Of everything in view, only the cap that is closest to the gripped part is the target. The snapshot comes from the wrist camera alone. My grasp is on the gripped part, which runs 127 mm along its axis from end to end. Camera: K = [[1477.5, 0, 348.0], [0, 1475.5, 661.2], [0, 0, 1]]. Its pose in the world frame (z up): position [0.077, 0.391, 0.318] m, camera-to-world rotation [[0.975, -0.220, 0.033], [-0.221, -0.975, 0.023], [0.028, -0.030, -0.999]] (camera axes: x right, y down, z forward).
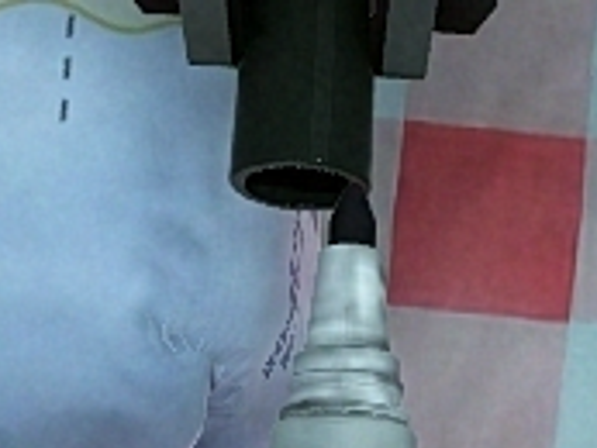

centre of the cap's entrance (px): (300, 187)
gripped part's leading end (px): (354, 184)
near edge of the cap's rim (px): (300, 167)
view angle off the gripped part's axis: 69.6 degrees
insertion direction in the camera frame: [0.05, -1.00, 0.03]
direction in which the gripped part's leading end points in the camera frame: [0.04, -1.00, 0.04]
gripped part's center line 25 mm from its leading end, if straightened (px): (342, 415)
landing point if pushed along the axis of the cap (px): (355, 162)
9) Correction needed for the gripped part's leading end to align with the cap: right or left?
left
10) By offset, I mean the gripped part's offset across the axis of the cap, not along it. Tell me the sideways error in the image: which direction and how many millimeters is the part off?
Right, 6 mm
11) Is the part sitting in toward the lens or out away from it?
in
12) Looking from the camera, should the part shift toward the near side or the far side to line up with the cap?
Far side
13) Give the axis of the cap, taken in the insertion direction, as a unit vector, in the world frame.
[0.27, 0.96, 0.00]
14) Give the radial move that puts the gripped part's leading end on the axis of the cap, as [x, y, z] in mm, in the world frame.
[-5.8, 1.7, -9.1]
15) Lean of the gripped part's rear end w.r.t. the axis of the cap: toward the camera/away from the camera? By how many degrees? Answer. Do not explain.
toward, 1.0 degrees
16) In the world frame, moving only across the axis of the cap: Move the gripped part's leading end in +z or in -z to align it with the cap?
-z
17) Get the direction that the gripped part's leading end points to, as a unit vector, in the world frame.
[0.26, 0.96, -0.01]
